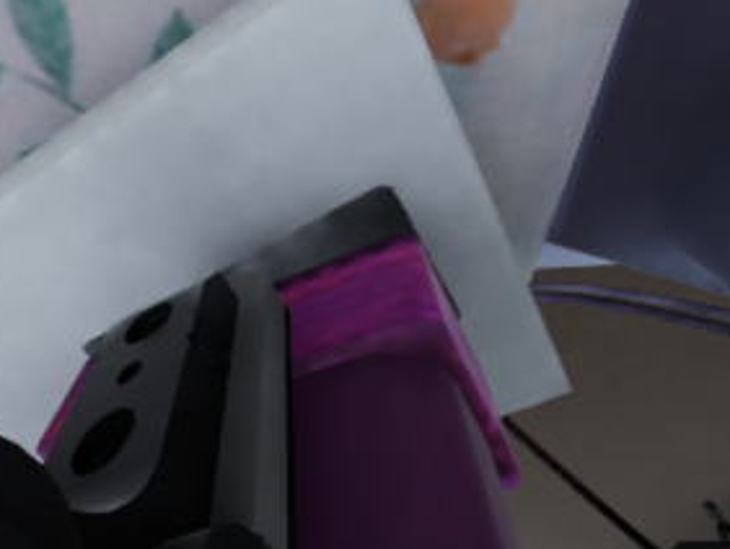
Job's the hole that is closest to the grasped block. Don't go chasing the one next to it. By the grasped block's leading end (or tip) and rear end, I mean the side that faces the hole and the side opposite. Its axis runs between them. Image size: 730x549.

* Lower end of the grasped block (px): (271, 369)
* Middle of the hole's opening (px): (268, 334)
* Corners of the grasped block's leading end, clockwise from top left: (81, 360), (411, 225), (486, 379), (179, 463)
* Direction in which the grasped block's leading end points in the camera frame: [0.13, -0.52, 0.85]
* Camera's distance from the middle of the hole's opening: 9.5 cm
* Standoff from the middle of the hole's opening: 0.9 cm
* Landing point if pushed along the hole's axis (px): (269, 332)
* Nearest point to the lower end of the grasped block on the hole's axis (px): (269, 371)
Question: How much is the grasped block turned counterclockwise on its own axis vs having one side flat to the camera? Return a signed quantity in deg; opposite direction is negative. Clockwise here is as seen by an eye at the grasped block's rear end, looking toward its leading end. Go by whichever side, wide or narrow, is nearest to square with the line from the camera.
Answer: 35
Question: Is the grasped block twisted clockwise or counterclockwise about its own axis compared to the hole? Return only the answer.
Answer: Clockwise
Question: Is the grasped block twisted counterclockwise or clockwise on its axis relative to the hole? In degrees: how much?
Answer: Clockwise, 2°
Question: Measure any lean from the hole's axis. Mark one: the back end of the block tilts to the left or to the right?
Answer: left
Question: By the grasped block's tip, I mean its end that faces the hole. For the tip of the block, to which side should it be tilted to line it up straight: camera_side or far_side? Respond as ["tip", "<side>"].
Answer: ["tip", "camera_side"]
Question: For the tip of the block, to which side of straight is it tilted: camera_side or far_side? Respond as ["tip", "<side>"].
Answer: ["tip", "far_side"]
